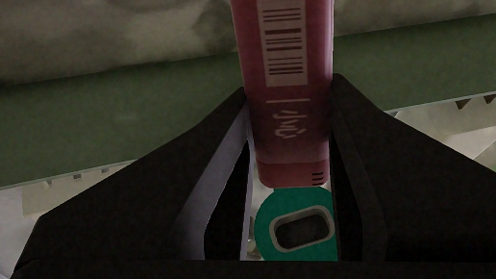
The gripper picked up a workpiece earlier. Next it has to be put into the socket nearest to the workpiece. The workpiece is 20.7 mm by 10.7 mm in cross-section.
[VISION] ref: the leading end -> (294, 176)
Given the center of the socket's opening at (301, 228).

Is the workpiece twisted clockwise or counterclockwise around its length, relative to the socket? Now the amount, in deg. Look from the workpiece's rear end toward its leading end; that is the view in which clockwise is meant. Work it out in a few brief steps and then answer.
Across its leading end, its midline runs from (261, 177) to (327, 175)
Matched to the socket, that would run from (262, 185) to (326, 167)
So it's rolled about 16° clockwise
So: clockwise, 16 degrees
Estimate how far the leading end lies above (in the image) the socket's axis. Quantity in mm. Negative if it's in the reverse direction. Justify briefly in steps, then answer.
Leading end at (294, 176), socket at (301, 228)
Gap along the axis ≈ 79.7 mm
Pushed straight in, it lands at (301, 235)
Its miss has a component of 6.9 px down in the image
Scale that way ≈ 2.3 px/mm
Offset = 6.9 / 2.3 = 3.0 mm
So: -3.0
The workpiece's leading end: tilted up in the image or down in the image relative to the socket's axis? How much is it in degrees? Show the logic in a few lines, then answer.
Leading end at (294, 176)
50 mm back along its center line: (285, 48)
If it were straight, that would be at (285, 99)
The difference has a component of 55.6 px up in the image
At about 4.15 px/mm, that's 55.6 / 4.15 = 13.4 mm
Its rear end leans asin(13.4 / 50) = 16° that way, so its leading end points down in the image
So: down, 16 degrees
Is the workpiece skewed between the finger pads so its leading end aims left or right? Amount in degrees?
right, 1 degree
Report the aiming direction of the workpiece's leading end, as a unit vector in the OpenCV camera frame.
[0.12, 0.59, 0.80]
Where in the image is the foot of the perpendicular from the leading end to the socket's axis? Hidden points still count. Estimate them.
(295, 166)
